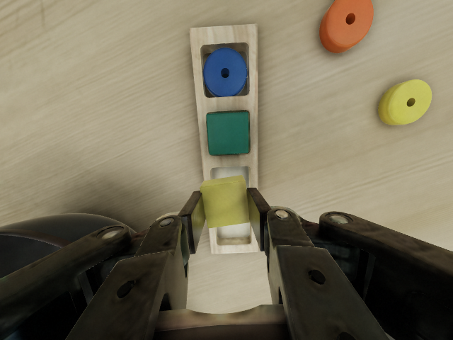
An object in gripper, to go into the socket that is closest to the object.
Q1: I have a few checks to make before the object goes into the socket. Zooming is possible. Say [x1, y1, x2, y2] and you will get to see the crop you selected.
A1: [160, 140, 270, 250]
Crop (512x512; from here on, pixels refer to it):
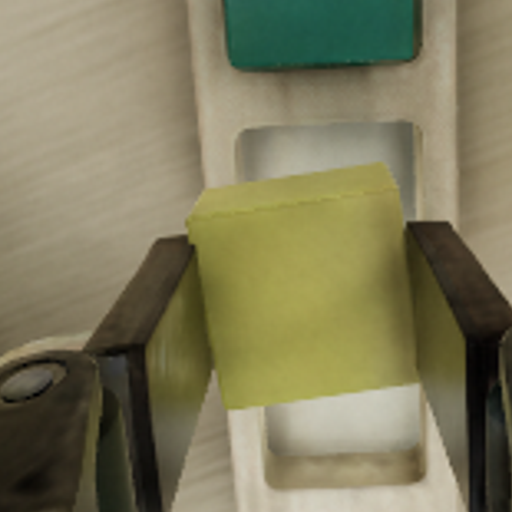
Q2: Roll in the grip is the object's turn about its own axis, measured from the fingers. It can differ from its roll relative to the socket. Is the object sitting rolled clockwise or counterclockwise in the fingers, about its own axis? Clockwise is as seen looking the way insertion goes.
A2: counterclockwise
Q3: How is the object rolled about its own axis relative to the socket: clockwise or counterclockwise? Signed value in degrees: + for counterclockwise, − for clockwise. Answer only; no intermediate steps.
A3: 6
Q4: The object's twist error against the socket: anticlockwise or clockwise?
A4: The twist error is anticlockwise.
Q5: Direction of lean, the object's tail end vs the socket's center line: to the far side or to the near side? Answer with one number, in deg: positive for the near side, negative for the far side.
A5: 2
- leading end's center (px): [308, 261]
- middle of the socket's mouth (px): [332, 211]
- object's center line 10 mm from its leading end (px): [308, 285]
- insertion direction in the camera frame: [0.00, -0.23, 0.97]
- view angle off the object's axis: 22 deg
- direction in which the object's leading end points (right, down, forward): [0.00, -0.19, 0.98]
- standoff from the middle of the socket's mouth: 25.9 mm
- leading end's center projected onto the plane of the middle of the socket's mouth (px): [309, 211]
